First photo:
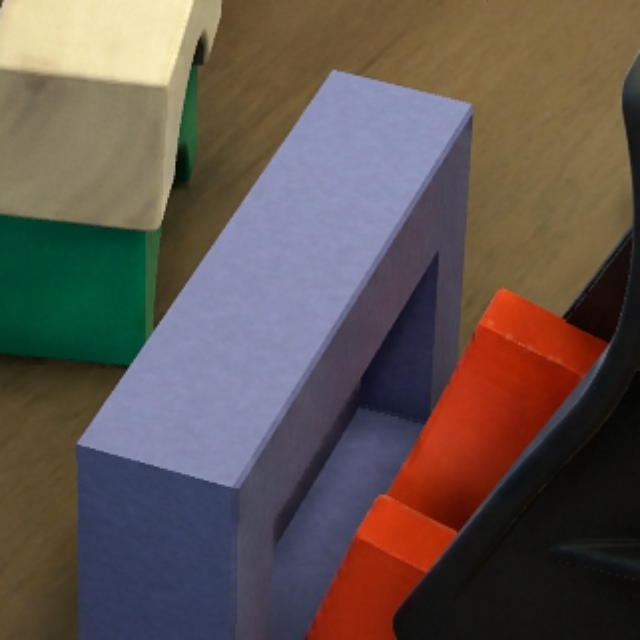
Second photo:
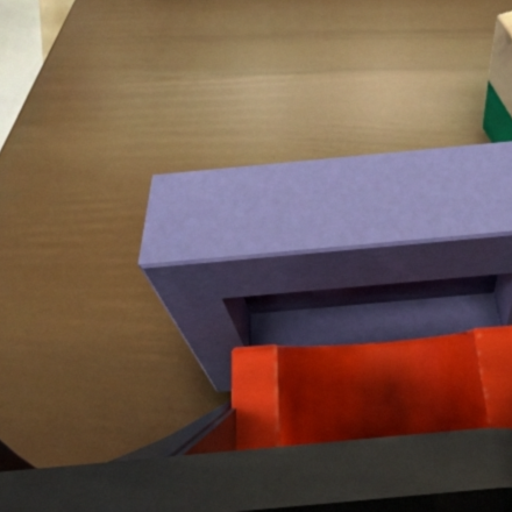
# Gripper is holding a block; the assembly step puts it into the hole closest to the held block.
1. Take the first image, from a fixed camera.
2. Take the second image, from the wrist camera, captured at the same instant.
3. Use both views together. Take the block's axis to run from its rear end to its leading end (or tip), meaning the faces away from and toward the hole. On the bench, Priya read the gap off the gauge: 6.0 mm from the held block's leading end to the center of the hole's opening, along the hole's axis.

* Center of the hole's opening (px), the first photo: x=356, y=471
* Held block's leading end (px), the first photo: x=396, y=472
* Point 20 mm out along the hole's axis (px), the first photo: x=489, y=508
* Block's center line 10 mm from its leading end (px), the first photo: x=459, y=506
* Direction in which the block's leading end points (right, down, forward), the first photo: [-0.88, -0.47, 0.09]
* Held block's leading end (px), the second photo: x=374, y=340
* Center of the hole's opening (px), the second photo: x=372, y=318
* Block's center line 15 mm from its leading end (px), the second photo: x=381, y=416
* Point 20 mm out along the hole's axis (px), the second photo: x=382, y=410
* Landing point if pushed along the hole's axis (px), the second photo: x=371, y=314
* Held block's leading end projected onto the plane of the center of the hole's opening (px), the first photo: x=356, y=461
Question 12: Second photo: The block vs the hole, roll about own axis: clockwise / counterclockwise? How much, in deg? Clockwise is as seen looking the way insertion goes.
Clockwise, 1.4°
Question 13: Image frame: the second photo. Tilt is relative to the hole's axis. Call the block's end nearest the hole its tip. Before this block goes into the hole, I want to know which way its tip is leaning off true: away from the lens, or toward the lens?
Toward the lens
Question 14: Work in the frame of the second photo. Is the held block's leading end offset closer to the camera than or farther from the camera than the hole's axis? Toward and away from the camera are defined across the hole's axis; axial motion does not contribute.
Closer
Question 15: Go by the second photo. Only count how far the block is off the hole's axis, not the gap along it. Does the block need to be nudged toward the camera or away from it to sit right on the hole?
Away from it
